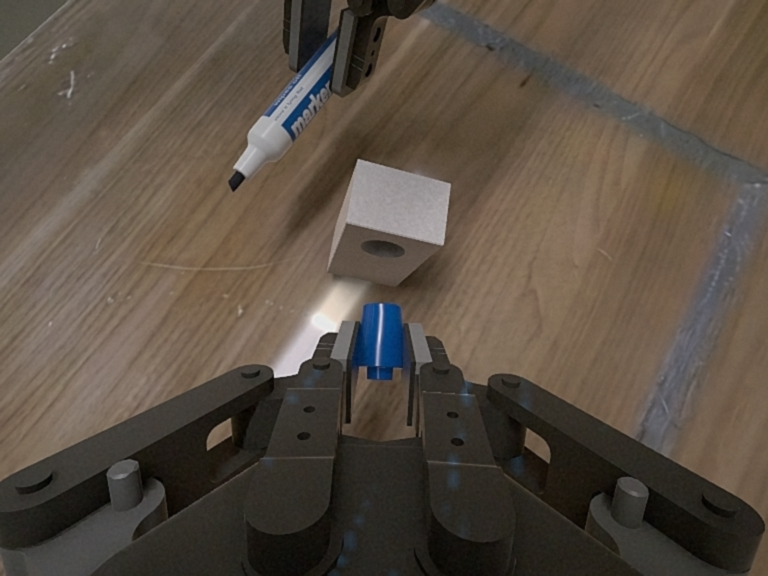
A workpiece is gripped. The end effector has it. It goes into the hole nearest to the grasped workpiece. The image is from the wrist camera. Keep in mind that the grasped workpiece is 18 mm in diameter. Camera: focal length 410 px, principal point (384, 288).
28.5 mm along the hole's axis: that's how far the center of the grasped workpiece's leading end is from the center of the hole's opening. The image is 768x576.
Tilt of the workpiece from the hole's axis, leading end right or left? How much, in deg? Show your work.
Leading end at (382, 306)
20 mm back along its center line: (380, 357)
If it were straight, that would be at (374, 357)
The difference has a component of 5.9 px right
At about 2.62 px/mm, that's 5.9 / 2.62 = 2.3 mm
Its back end leans asin(2.3 / 20) = 7° that way, so its leading end points left
=> 7° left
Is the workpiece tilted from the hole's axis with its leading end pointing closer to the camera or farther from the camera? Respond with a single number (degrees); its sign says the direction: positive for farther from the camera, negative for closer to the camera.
-2
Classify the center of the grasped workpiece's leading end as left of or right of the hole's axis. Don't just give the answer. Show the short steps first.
Leading end at (382, 306), hole at (382, 249)
Gap along the axis ≈ 28.5 mm
Pushed straight in, it lands at (392, 239)
Its miss has a component of 8.3 px right
Scale that way ≈ 2.34 px/mm
Offset = 8.3 / 2.34 = 3.5 mm
=> right
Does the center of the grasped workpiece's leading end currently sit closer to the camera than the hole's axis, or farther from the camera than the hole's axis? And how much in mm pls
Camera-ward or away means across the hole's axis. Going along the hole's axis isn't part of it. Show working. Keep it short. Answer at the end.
Leading end at (382, 306), hole at (382, 249)
Gap along the axis ≈ 28.5 mm
Pushed straight in, it lands at (392, 239)
Its miss has a component of 11.2 px closer to the camera
Scale that way ≈ 0.86 px/mm
Offset = 11.2 / 0.86 = 13.0 mm
=> 13.0 mm closer
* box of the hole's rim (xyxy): [360, 240, 405, 257]
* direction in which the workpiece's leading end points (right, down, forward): [0.04, -0.97, 0.22]
